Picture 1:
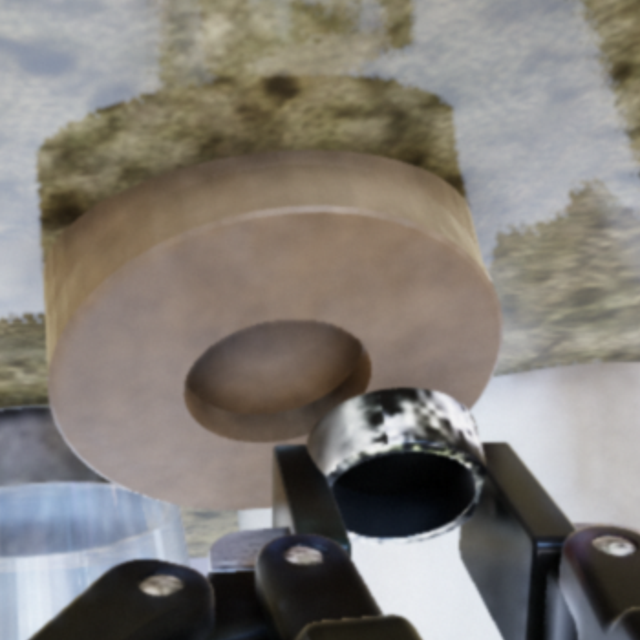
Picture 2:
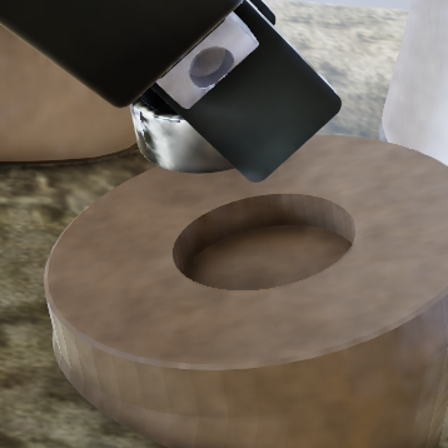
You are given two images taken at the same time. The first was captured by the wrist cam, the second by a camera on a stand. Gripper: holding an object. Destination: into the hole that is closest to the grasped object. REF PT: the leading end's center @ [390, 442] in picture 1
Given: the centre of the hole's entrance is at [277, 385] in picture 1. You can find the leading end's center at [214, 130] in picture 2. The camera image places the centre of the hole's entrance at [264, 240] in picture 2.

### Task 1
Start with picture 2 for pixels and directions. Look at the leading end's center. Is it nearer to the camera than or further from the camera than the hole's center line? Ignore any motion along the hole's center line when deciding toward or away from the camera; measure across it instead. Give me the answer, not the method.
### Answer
Further
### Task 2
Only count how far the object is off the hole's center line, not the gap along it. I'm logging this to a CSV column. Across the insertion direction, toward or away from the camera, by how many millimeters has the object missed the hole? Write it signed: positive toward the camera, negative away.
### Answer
-15.4
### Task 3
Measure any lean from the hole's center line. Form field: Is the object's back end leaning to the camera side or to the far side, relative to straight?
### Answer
The back end leans 6° to the camera side.
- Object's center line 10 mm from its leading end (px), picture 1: [399, 491]
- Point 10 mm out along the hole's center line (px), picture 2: [255, 192]
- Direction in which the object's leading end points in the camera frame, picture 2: [0.10, 0.79, 0.60]
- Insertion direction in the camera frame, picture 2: [0.12, 0.85, 0.52]
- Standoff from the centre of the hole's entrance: 15.7 mm
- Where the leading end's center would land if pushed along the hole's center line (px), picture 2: [227, 204]
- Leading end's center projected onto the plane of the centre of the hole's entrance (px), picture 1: [369, 370]
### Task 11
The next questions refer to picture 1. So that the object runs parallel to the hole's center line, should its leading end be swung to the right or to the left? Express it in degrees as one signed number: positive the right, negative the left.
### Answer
-5
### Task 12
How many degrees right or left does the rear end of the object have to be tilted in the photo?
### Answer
5° right.
